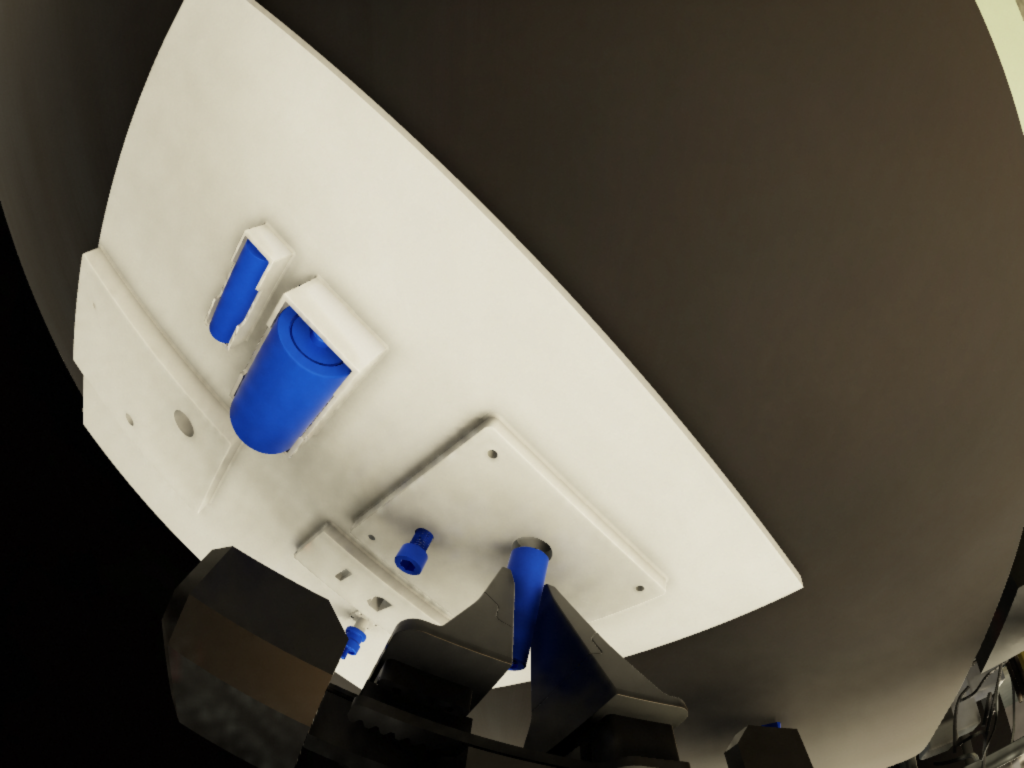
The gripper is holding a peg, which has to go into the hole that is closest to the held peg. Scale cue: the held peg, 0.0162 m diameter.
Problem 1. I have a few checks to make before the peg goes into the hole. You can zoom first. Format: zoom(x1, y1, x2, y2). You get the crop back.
zoom(460, 510, 590, 640)
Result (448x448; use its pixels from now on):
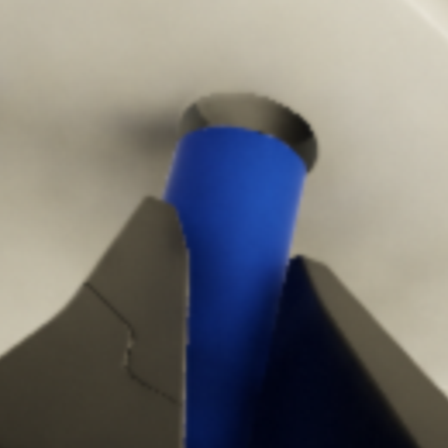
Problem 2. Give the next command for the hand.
Tilt the peg's tail end 3° left and 8° towards the camera, pivoting on its leading end. Then guide it straight in.
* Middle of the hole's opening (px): (247,141)
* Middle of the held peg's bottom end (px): (240,160)
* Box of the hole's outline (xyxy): [179, 93, 317, 187]
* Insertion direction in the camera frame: [0.25, -0.46, 0.86]
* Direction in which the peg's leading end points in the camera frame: [0.22, -0.58, 0.78]
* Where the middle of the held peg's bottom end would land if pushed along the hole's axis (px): (246,142)
